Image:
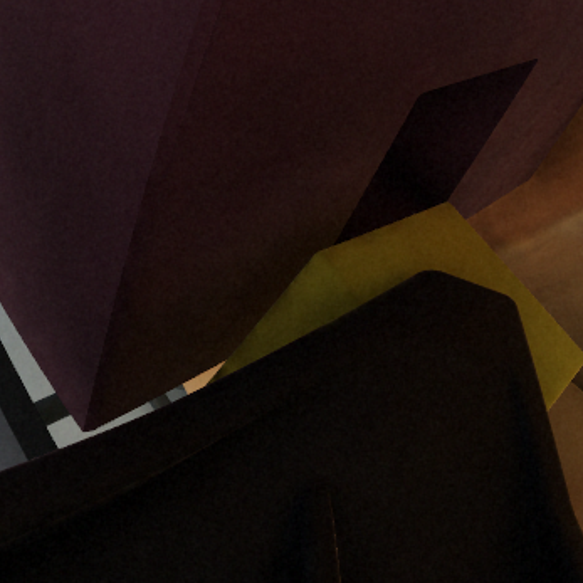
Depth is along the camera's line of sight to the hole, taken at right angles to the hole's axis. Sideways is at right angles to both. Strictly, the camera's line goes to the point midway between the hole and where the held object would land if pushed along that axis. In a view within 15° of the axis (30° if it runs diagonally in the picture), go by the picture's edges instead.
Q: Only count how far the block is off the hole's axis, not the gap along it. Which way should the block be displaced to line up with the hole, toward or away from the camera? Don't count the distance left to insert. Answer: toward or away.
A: away
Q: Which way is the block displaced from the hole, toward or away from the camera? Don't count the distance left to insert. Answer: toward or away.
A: toward
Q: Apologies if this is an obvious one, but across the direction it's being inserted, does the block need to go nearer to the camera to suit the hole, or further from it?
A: further
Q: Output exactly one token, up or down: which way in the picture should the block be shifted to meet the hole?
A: up
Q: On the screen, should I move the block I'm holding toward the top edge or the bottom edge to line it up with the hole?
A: top
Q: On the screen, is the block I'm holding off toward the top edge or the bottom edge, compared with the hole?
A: bottom
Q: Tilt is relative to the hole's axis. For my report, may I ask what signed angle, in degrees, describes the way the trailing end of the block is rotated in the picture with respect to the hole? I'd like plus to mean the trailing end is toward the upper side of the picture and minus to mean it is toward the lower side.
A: -5°
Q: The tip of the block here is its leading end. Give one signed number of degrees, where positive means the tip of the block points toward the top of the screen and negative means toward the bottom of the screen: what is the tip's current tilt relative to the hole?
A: 5
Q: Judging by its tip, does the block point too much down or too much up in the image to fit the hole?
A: up
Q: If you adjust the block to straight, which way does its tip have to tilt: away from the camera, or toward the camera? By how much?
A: Away from the camera, 2 degrees
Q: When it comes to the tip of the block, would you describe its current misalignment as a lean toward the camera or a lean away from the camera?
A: Toward
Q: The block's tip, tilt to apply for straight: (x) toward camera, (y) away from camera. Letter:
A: y
